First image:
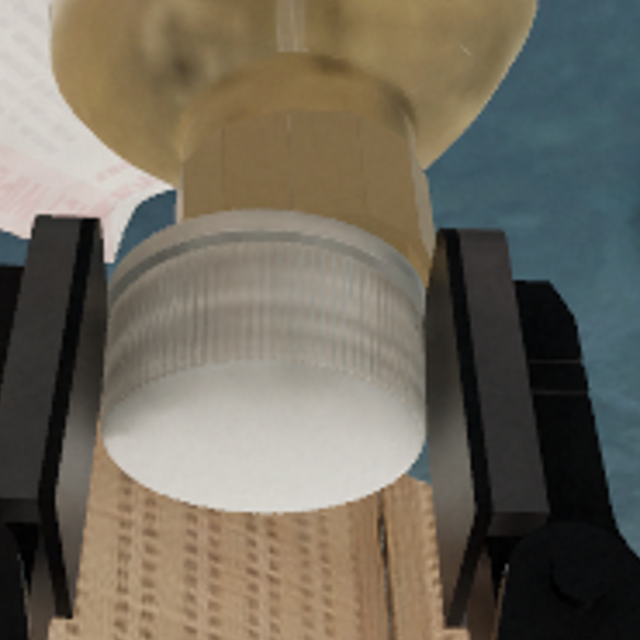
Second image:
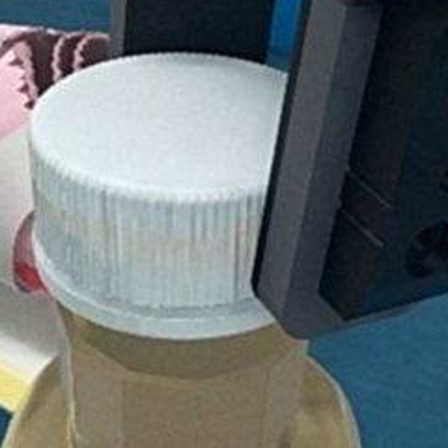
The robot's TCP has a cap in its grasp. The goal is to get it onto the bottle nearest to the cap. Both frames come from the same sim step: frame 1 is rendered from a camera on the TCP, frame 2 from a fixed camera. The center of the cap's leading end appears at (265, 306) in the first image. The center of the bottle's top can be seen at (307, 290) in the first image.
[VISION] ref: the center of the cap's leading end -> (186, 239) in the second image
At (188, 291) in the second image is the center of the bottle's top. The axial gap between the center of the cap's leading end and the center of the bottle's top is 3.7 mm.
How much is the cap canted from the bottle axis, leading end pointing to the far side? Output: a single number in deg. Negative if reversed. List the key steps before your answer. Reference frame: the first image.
Leading end at (265, 306)
10 mm back along its center line: (264, 378)
If it were straight, that would be at (268, 378)
The difference has a component of 0.2 px to the near side
At about 4.48 px/mm, that's 0.2 / 4.48 = 0.0 mm
Its rear end leans asin(0.0 / 10) = 0° that way
Answer: 0
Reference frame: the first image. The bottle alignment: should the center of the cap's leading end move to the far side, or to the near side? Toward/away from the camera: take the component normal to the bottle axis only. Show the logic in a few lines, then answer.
The first image: leading end at (265, 306), bottle at (307, 290)
The second image: leading end at (186, 239), bottle at (188, 291)
Let g be the gap along the axis, d the offset away from the first image's camera, and s the offset to the right in the first image
s ≈ -5.1 mm
In the first image it looks 1.5 mm out along the axis: 0.83 g + 0.56 d + 0.01 s = 1.5
In the second image it looks 6.5 mm out along the axis: 0.74 g - 0.35 d - 0.57 s = 6.5
Solving: g = 3.6 mm, d = -2.6 mm
Answer: far side
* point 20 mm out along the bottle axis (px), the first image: (316, 435)
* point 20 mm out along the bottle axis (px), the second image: (194, 158)
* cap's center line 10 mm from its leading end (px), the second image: (187, 173)
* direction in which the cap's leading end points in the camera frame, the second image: [-0.07, 0.85, 0.53]
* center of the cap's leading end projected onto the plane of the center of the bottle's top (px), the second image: (185, 261)
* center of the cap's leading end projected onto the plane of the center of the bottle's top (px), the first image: (264, 280)
